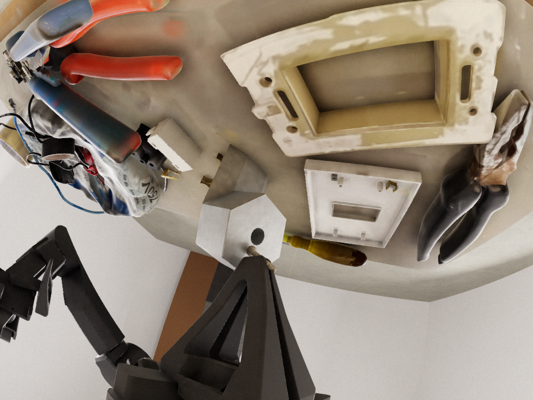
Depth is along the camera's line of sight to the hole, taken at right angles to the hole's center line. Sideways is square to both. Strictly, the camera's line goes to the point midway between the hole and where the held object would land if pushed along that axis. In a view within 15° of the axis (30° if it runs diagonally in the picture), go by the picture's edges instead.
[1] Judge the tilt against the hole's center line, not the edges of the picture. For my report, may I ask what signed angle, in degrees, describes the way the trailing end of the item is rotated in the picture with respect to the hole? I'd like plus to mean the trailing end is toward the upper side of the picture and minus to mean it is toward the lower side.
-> -13°

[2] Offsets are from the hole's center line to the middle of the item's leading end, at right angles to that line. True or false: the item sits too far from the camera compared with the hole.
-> False

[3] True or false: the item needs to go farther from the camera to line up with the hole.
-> True

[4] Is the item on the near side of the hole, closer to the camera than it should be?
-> Yes

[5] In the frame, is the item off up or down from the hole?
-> down

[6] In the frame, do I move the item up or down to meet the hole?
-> up
